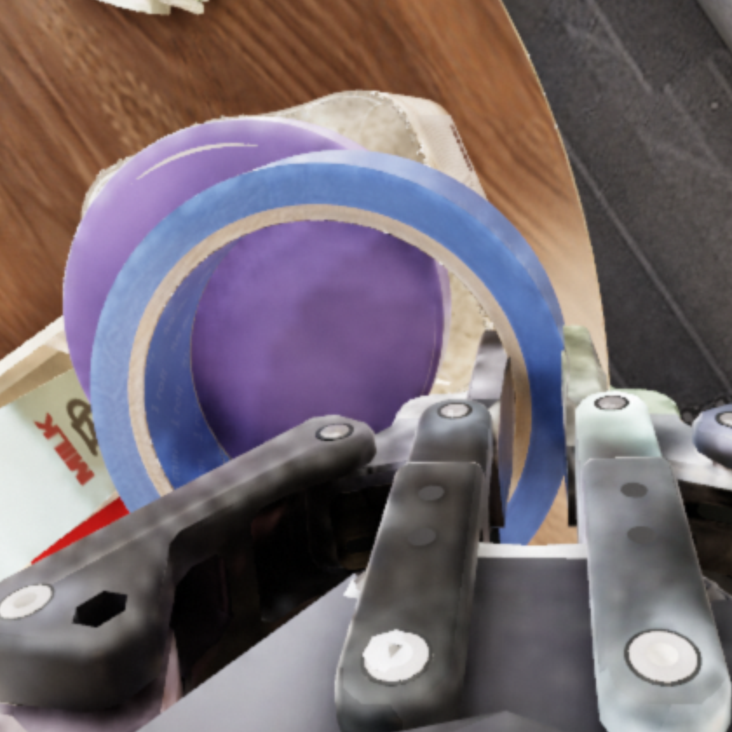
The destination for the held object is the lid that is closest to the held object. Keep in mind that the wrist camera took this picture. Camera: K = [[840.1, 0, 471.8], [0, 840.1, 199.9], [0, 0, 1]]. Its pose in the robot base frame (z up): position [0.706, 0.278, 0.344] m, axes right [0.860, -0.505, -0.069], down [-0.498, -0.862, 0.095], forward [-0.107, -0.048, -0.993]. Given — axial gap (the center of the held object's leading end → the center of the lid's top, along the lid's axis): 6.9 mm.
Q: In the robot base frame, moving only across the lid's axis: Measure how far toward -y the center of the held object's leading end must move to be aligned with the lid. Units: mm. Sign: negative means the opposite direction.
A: -21
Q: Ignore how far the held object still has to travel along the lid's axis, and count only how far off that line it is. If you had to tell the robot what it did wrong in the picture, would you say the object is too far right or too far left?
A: I'd say it's too far right.
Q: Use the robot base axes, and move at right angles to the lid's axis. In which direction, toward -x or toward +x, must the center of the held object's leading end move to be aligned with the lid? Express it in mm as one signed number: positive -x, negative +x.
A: 18
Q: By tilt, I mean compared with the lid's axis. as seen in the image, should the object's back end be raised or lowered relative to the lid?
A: it should be raised.
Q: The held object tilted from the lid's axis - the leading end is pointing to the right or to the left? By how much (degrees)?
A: right, 1 degree
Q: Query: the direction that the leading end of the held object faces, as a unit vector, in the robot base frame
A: [0.05, 0.04, -1.00]
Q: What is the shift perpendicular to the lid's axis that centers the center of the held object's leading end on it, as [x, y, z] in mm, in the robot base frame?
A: [-18.0, 21.1, 0.0]
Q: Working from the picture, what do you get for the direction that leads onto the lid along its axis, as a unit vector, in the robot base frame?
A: [0.00, 0.00, -1.00]
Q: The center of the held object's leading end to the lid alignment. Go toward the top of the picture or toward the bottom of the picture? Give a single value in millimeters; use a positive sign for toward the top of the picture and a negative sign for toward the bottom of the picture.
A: 9
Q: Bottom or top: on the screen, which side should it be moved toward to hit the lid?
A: top
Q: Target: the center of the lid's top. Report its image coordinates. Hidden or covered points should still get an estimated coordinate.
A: x=248, y=317
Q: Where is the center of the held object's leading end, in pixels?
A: x=352, y=365
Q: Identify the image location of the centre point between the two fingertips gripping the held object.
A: x=537, y=373
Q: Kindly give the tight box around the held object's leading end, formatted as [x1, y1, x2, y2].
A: [144, 149, 570, 563]
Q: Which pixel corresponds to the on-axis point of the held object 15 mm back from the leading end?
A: x=336, y=390
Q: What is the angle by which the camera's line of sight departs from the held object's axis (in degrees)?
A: 24 degrees
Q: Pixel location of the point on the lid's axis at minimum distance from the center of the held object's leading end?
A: x=238, y=324
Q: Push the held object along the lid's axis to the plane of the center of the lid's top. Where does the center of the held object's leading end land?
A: x=358, y=357
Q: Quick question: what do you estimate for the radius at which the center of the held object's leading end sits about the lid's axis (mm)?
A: 28 mm
